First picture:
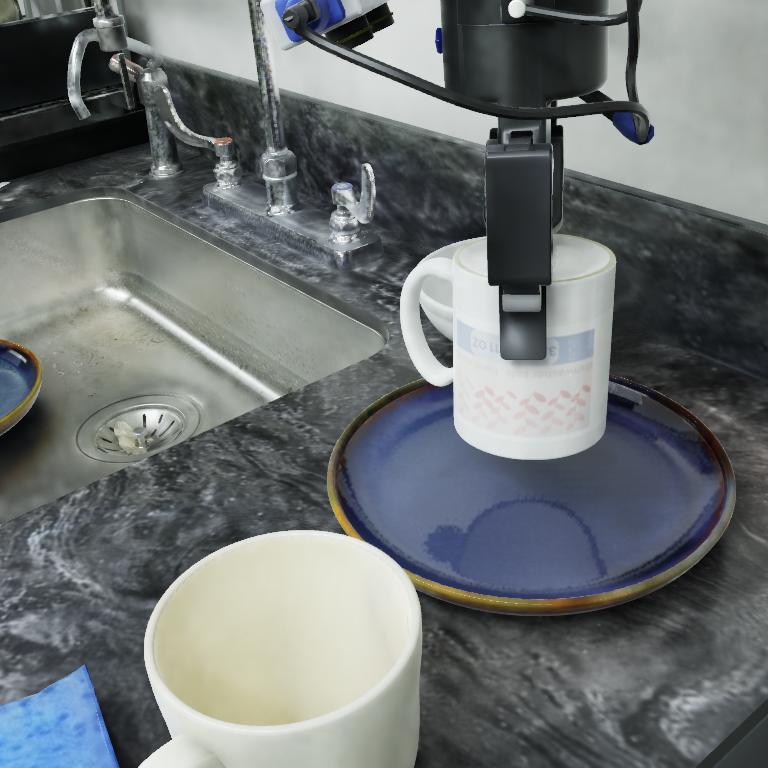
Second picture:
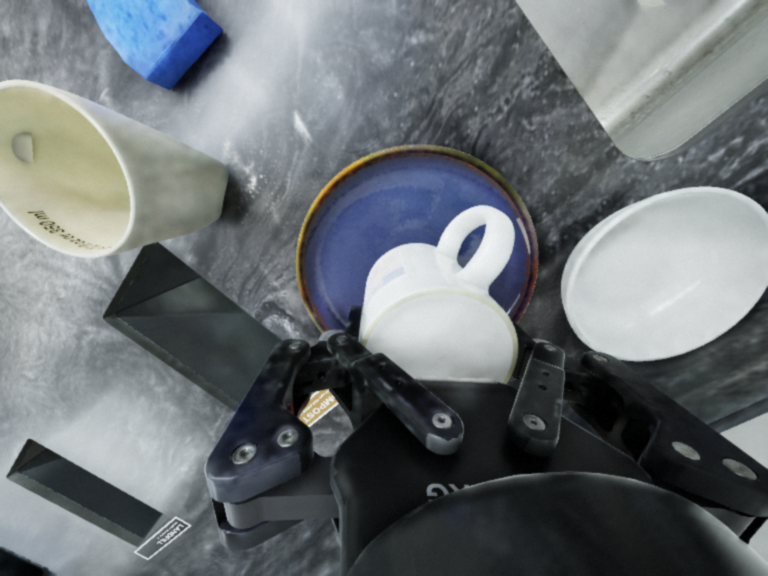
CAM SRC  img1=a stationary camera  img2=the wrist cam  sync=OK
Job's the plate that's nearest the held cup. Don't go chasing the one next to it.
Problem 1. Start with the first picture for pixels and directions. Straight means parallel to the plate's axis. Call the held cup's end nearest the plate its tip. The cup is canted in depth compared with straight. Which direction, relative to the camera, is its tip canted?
Toward the camera
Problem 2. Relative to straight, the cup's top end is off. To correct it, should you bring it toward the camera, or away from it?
toward
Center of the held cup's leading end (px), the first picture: (528, 423)
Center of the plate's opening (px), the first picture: (525, 461)
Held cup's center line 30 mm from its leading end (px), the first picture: (530, 373)
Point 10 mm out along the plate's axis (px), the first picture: (525, 447)
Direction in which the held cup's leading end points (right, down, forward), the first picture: [0.04, 0.90, 0.43]
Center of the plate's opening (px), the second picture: (412, 279)
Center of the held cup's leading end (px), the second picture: (414, 290)
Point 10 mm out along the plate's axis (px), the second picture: (412, 283)
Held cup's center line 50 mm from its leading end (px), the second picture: (423, 319)
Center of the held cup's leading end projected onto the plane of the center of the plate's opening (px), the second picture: (413, 280)
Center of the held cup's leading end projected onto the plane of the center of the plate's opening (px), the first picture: (528, 460)
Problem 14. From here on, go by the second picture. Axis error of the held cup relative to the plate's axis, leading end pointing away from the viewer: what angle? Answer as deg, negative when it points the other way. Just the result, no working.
-1
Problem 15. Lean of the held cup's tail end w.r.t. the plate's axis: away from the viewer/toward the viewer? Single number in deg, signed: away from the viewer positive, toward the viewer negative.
1
